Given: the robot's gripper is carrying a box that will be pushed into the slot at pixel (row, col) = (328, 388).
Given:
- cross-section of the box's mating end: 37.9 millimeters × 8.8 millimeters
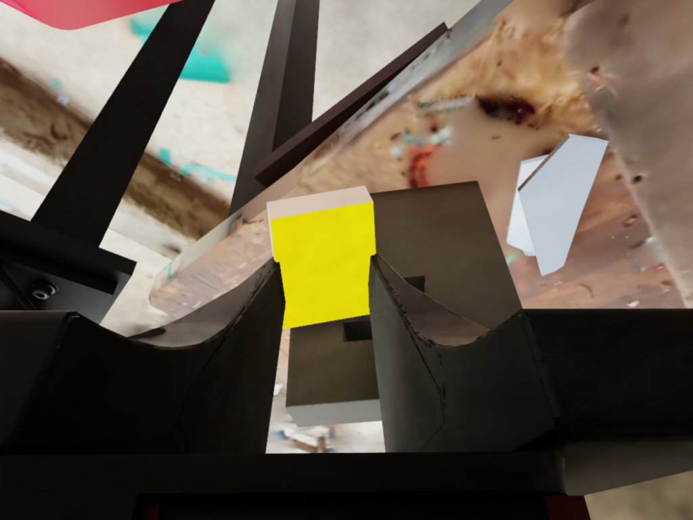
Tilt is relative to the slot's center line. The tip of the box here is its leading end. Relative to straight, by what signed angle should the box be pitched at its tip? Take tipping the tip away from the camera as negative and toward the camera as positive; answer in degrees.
-6°
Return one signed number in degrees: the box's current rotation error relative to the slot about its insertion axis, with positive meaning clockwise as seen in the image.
-13
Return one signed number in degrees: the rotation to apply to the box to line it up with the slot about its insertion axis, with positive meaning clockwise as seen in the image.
13
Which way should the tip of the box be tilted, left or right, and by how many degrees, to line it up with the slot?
Right, 11 degrees
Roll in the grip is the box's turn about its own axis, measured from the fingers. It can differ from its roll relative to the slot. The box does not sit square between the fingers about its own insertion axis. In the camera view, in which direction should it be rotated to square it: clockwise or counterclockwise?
Clockwise
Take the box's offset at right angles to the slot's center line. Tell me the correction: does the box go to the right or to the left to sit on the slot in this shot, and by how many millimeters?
To the right, 22.1 millimeters
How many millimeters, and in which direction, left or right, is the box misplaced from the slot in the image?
22.1 mm, left
